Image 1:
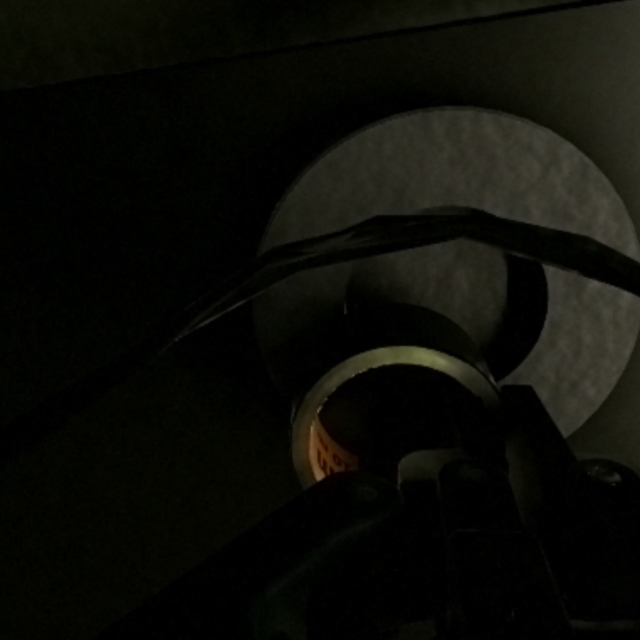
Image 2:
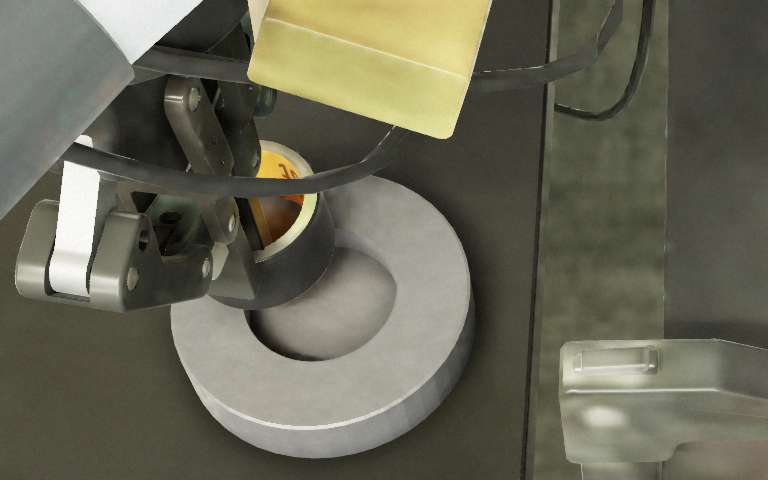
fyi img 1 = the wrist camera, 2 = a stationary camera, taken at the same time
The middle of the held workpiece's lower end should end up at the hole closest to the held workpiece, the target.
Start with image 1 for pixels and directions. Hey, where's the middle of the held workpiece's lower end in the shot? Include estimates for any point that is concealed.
[390, 392]
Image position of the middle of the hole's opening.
[445, 305]
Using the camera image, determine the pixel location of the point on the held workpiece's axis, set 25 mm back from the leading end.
[397, 445]
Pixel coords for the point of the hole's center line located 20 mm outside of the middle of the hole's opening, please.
[458, 334]
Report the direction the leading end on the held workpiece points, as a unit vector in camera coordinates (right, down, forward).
[0.04, -0.28, 0.96]
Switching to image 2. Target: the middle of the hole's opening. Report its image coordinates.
[318, 292]
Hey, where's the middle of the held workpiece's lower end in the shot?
[261, 246]
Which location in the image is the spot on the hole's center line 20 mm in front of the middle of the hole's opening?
[307, 256]
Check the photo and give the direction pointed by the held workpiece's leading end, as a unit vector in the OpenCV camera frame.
[0.16, 0.56, 0.81]
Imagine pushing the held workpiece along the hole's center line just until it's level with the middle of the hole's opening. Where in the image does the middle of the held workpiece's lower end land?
[262, 249]
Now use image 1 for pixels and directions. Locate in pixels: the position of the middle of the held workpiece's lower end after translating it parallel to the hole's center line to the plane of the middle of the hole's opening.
[390, 390]
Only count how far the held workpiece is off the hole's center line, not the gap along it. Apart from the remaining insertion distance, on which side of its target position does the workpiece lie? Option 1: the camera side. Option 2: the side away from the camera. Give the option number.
2
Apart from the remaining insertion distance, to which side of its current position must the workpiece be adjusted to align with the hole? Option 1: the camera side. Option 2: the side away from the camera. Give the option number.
1
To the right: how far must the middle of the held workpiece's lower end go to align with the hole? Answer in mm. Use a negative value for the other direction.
18
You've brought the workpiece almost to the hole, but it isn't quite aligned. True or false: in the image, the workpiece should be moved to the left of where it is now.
False
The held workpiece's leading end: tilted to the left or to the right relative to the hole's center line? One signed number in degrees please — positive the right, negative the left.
1
